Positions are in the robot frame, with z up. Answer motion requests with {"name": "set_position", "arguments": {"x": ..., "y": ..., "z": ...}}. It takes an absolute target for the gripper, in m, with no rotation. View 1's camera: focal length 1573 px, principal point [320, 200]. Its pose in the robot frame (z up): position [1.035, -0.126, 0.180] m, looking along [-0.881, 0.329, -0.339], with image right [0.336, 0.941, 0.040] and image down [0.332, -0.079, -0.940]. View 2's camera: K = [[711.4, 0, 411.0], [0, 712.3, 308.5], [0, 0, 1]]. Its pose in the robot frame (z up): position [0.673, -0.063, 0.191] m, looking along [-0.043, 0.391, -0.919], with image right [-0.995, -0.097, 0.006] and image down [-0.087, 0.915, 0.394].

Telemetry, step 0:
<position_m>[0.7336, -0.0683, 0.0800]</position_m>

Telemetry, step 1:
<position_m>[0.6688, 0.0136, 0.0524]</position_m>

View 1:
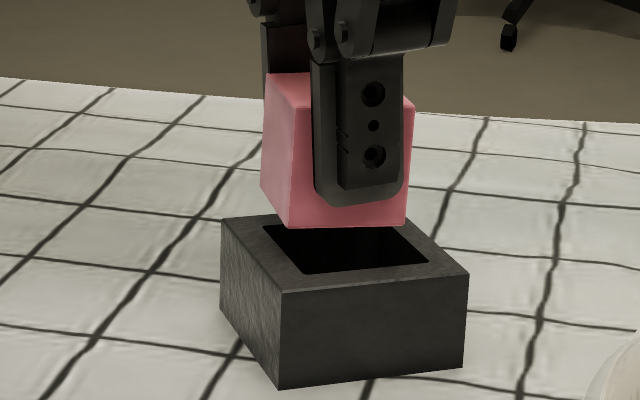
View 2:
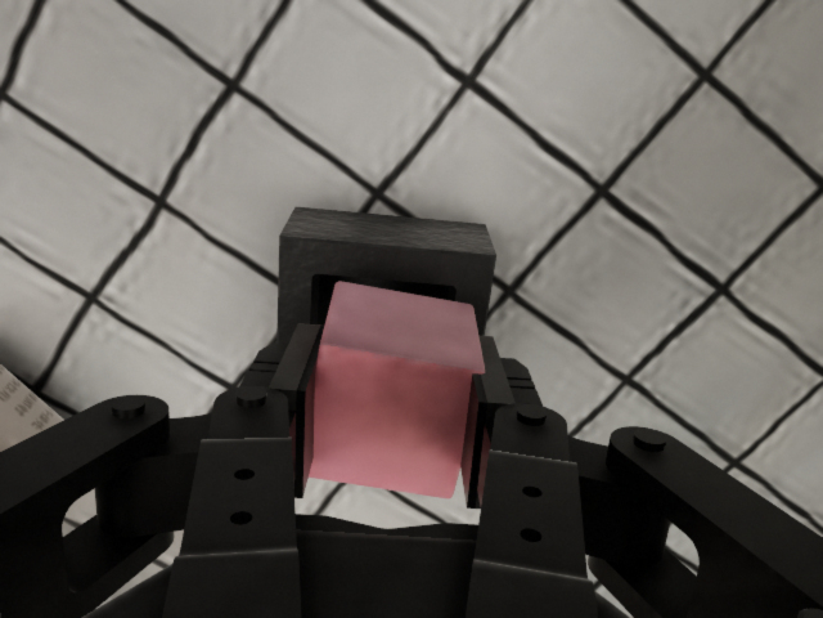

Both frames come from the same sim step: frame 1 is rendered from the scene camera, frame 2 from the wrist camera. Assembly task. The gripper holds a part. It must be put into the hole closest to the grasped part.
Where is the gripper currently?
[0.6688, 0.0136, 0.0524]

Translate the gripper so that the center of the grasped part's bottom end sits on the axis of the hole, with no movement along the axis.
{"name": "set_position", "arguments": {"x": 0.6724, "y": 0.0166, "z": 0.0524}}
